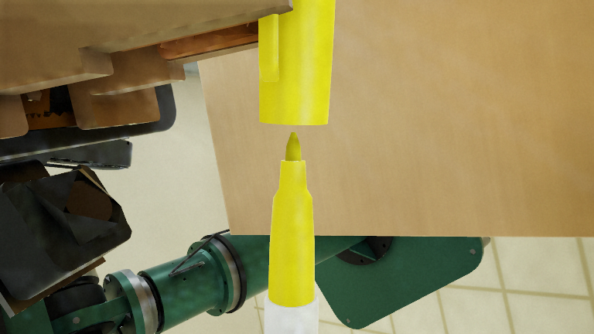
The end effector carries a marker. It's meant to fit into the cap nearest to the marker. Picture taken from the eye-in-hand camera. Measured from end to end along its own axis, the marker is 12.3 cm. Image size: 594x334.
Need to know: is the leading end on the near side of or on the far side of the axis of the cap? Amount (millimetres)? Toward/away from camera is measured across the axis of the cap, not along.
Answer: Hard to tell from this view: probably between 3.0 mm to the near side and 8.0 mm to the far side. A closer look or another angle would help.

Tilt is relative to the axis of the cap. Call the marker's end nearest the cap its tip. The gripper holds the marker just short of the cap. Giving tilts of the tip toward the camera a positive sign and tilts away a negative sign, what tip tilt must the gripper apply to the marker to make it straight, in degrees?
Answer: +5.2°

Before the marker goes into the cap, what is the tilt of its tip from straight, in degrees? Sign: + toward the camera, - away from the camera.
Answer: -5.2°

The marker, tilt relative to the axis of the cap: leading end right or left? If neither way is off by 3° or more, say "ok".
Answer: ok

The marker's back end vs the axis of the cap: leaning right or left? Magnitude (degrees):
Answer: Right, 1.1°
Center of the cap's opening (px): x=293, y=122
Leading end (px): x=293, y=132
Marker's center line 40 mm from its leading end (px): x=291, y=312
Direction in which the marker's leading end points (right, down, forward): [0.01, -0.99, -0.10]
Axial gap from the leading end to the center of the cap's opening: 2.5 mm
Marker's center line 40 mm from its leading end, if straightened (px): x=288, y=304
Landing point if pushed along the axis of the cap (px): x=293, y=120
